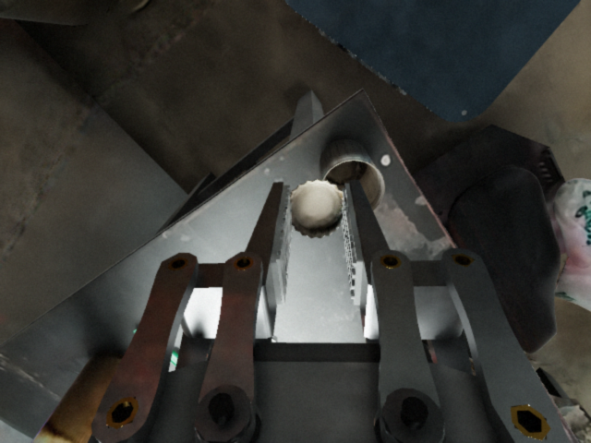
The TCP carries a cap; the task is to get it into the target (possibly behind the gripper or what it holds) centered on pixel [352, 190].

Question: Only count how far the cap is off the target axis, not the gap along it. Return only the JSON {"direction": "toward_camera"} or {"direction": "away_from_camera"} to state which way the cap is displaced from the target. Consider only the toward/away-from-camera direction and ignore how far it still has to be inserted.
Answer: {"direction": "toward_camera"}
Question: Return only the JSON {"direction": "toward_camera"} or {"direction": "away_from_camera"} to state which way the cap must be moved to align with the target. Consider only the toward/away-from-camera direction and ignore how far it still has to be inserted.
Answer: {"direction": "away_from_camera"}
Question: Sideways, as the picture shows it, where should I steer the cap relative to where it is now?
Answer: Further right
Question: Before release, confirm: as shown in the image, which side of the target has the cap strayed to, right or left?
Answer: Left
